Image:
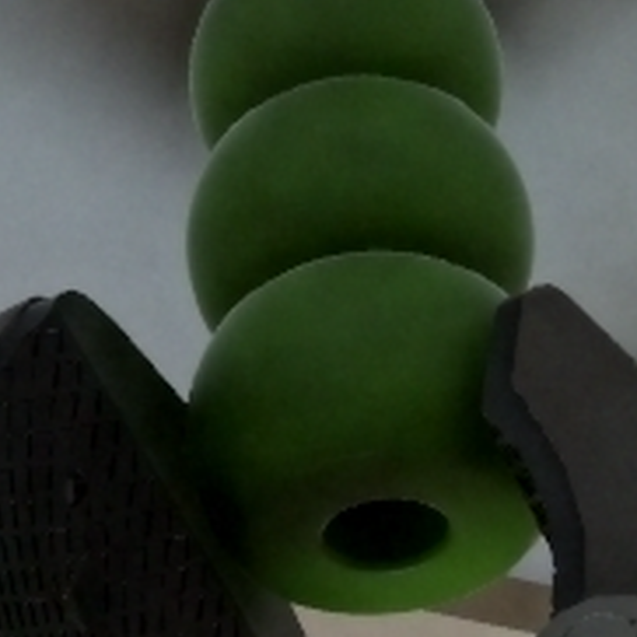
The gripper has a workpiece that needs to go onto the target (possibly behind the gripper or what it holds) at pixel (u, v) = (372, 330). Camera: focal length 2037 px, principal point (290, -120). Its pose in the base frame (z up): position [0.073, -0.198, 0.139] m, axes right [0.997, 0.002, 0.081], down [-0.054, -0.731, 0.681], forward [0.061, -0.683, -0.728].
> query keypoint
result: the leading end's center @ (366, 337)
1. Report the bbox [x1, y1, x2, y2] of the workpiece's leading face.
[213, 238, 518, 426]
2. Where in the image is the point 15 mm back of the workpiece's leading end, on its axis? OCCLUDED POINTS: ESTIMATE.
(382, 494)
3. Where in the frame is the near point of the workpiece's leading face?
(354, 240)
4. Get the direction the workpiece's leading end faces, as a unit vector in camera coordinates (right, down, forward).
[-0.05, -0.66, 0.75]
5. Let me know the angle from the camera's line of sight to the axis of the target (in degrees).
56°
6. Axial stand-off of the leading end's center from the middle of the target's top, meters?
0.0019 m
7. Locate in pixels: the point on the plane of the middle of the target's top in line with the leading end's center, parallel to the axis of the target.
(364, 317)
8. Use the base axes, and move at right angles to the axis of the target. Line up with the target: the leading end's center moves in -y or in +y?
-y
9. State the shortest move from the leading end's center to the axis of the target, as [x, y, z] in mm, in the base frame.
[0.7, -2.0, 0.0]
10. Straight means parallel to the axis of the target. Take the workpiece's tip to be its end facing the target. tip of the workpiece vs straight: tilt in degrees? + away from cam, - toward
+2°
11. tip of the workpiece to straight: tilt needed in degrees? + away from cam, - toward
-2°
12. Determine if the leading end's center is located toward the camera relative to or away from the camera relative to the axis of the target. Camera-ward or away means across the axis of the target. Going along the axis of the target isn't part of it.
toward
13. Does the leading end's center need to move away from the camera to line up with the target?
yes
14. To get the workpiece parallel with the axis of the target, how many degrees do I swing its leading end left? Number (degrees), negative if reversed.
1
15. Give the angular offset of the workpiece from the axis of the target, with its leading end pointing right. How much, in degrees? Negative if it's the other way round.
1
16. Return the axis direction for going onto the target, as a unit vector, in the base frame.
[0.00, 0.00, -1.00]
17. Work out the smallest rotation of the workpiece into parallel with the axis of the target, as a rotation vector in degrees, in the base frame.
[2, 2, 0]
